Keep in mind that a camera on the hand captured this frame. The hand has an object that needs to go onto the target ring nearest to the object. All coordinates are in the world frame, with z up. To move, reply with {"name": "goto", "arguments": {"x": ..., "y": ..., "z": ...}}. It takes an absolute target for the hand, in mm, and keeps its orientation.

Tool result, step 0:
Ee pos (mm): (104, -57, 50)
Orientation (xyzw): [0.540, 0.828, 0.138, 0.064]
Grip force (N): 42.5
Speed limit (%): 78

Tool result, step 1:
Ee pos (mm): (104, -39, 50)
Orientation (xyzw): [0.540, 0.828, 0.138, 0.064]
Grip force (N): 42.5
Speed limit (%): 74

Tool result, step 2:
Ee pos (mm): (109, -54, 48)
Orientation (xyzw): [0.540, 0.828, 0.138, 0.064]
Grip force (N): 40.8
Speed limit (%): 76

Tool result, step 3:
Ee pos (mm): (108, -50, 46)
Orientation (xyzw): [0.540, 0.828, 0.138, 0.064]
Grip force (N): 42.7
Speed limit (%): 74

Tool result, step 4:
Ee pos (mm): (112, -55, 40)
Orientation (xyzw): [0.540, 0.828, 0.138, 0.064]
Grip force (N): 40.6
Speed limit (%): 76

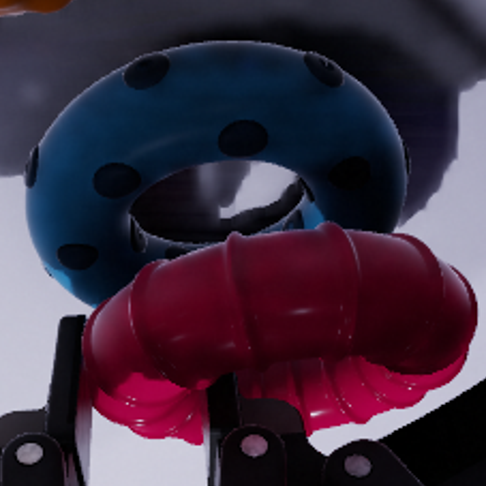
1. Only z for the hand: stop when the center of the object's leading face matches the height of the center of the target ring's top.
{"name": "goto", "arguments": {"x": 112, "y": -55, "z": 32}}
